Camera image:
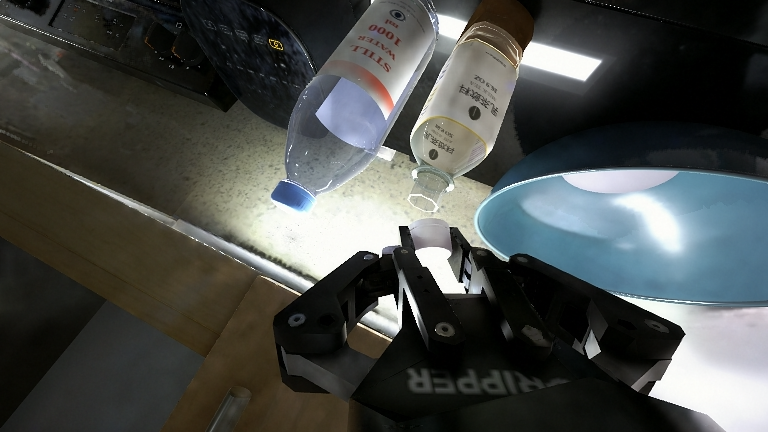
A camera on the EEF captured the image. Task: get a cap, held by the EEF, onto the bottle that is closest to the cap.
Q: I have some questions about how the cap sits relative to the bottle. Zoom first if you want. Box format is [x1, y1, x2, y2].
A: [390, 190, 490, 290]
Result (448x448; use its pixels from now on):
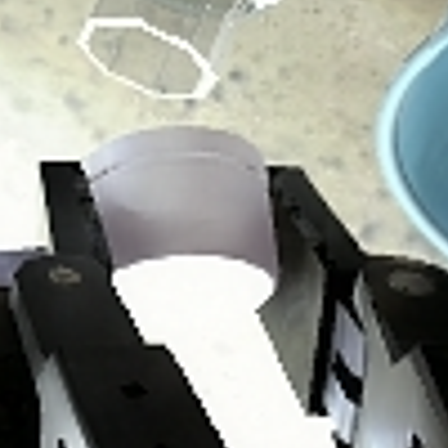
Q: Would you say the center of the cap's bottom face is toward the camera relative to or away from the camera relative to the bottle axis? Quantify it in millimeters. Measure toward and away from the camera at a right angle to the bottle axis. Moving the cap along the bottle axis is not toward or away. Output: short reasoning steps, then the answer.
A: Leading end at [169, 174], bottle at [145, 60]
Gap along the axis ≈ 15.5 mm
Pushed straight on, it lands at [203, 90]
Its miss has a component of 7.0 px away from the camera
Scale that way ≈ 2.7 px/mm
Offset = 7.0 / 2.7 = 2.6 mm
Final answer: away, 2.6 mm
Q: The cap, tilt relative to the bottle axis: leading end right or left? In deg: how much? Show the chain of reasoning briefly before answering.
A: Leading end at [169, 174]
10 mm back along its center line: [175, 232]
If it were straight, that would be at [146, 231]
The difference has a component of 26.2 px right
At about 6.71 px/mm, that's 26.2 / 6.71 = 3.9 mm
Its rear end leans asin(3.9 / 10) = 23° that way, so its leading end points left
Final answer: left, 23°
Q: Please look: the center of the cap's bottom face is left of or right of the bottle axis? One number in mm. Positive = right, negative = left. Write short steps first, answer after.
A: Leading end at [169, 174], bottle at [145, 60]
Gap along the axis ≈ 15.5 mm
Pushed straight on, it lands at [203, 90]
Its miss has a component of 65.5 px right
Scale that way ≈ 6.31 px/mm
Offset = 65.5 / 6.31 = 10.4 mm
Final answer: 10.4
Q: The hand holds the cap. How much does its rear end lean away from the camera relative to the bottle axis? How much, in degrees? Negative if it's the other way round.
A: -13
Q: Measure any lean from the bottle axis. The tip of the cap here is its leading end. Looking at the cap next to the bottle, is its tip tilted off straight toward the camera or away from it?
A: Its tip is tilted off away from the camera.
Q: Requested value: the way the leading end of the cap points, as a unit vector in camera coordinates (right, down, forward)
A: [0.01, -0.84, 0.54]
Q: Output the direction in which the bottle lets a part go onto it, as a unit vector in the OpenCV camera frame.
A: [0.41, -0.85, 0.33]
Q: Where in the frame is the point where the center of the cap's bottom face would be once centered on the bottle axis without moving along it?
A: [109, 143]
